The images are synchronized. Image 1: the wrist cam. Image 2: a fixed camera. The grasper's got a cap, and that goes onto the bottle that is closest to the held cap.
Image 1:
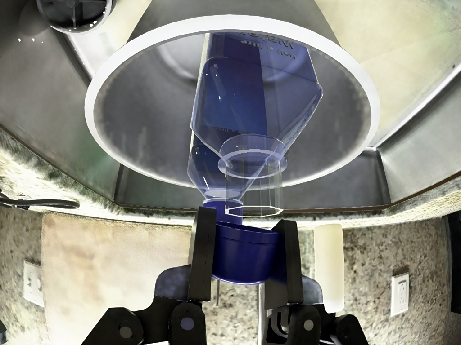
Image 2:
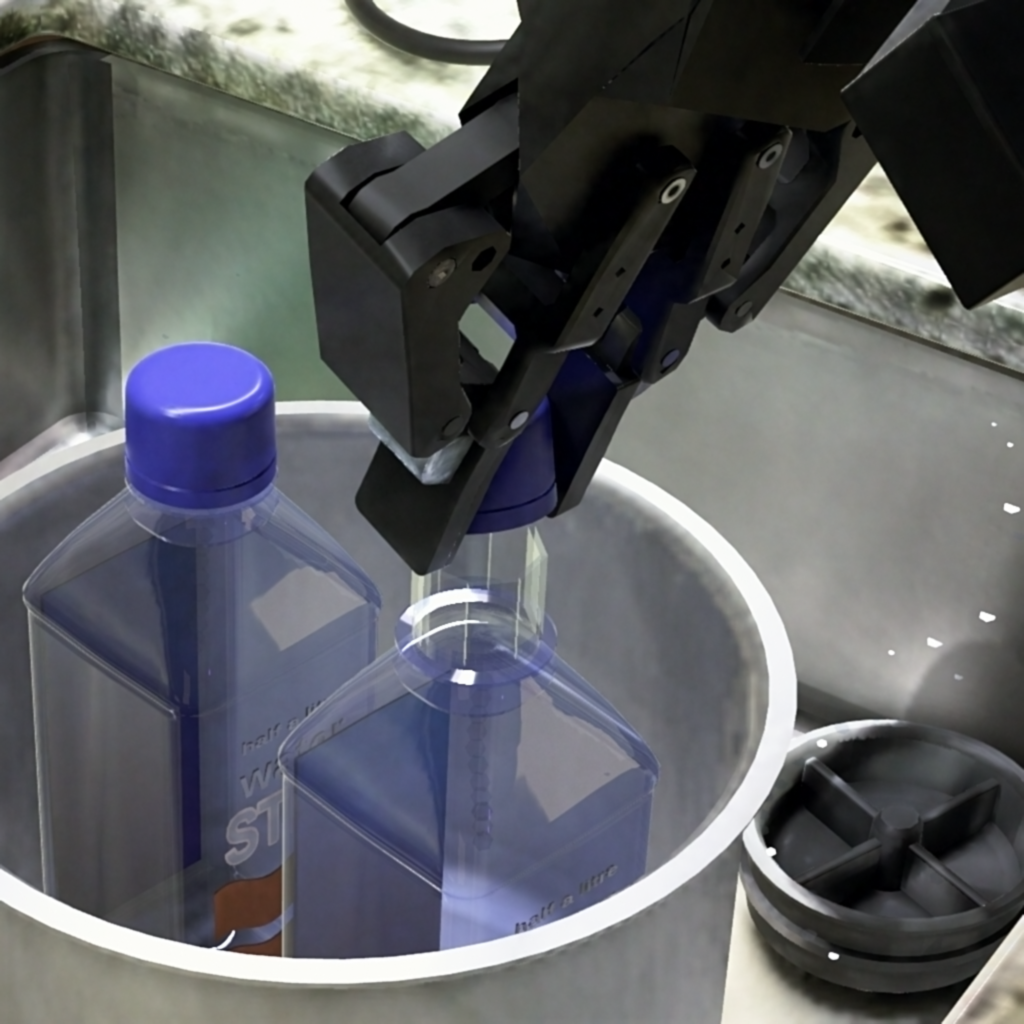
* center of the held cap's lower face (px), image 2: (475, 504)
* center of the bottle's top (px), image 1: (253, 212)

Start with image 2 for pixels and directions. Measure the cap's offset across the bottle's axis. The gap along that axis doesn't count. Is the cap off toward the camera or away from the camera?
away from the camera

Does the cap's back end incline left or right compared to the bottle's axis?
left

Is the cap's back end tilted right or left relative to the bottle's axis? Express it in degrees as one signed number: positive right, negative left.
-5.9
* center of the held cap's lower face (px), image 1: (243, 227)
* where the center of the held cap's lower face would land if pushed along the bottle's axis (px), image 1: (243, 213)
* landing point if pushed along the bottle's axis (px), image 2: (473, 530)
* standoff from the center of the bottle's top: 6.2 mm

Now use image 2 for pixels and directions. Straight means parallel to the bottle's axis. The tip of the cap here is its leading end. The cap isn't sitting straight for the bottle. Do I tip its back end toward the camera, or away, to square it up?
Toward
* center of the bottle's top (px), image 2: (480, 546)
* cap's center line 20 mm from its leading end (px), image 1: (235, 269)
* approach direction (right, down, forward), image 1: [0.02, -0.93, 0.36]
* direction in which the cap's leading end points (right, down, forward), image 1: [0.18, -0.97, 0.16]
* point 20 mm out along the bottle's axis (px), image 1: (253, 258)

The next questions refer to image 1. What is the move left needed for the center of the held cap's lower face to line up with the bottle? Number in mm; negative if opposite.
-4.3

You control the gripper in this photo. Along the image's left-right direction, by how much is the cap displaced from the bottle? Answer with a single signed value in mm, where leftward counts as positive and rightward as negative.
+4.3 mm
